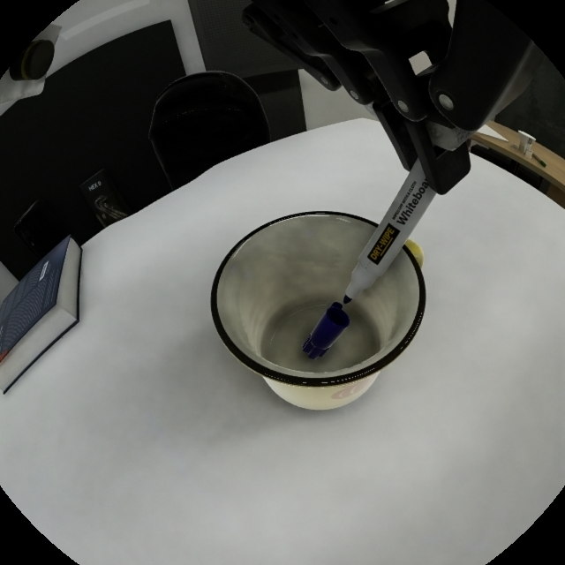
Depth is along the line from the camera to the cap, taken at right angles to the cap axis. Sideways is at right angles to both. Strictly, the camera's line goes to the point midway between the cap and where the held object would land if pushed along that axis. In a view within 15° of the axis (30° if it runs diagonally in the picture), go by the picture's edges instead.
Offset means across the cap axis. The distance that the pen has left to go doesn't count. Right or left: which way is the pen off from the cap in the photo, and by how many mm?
Left, 1.9 mm
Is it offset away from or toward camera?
Away
